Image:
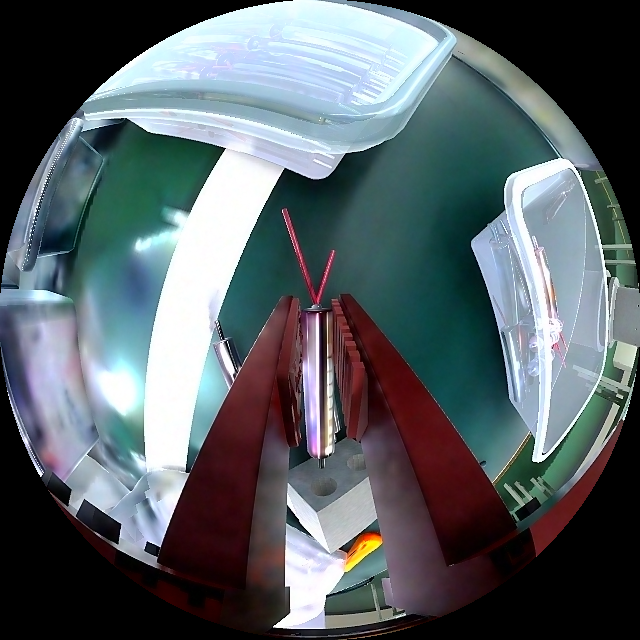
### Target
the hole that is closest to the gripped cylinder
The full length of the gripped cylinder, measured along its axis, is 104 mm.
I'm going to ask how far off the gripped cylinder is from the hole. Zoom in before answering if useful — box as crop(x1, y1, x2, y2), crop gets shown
crop(250, 390, 390, 530)
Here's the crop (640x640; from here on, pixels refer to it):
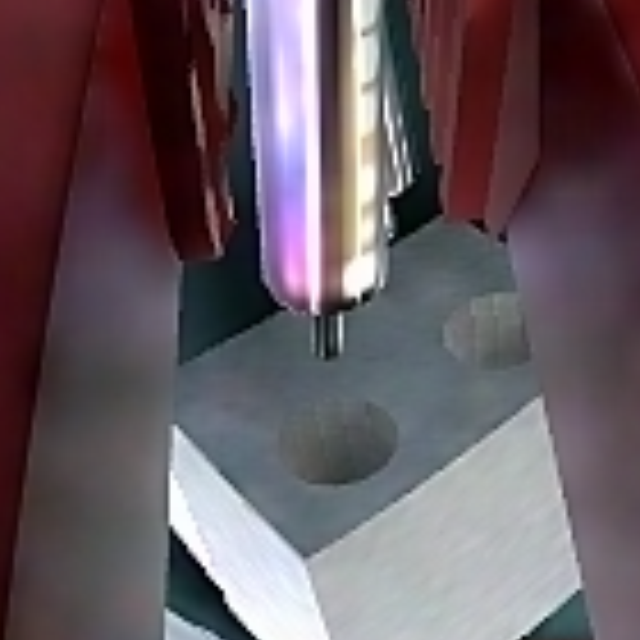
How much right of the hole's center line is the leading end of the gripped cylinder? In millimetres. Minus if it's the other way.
+0.8
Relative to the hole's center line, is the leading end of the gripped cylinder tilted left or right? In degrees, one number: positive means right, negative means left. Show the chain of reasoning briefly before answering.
Leading end at [327, 352]
30 mm back along its center line: [317, 110]
If it were straight, that would be at [280, 116]
The difference has a component of 37.4 px right
At about 11.86 px/mm, that's 37.4 / 11.86 = 3.2 mm
Its tail end leans asin(3.2 / 30) = 6° that way, so its leading end points left
Final answer: -6
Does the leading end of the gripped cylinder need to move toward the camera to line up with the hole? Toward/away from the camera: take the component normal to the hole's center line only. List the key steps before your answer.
Leading end at [327, 352], hole at [337, 440]
Gap along the axis ≈ 12.1 mm
Pushed straight in, it lands at [342, 423]
Its miss has a component of 16.2 px away from the camera
Scale that way ≈ 6.85 px/mm
Offset = 16.2 / 6.85 = 2.4 mm
Final answer: yes
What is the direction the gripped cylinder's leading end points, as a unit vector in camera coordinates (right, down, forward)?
[0.03, 0.99, 0.14]
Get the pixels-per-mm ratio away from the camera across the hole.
6.9
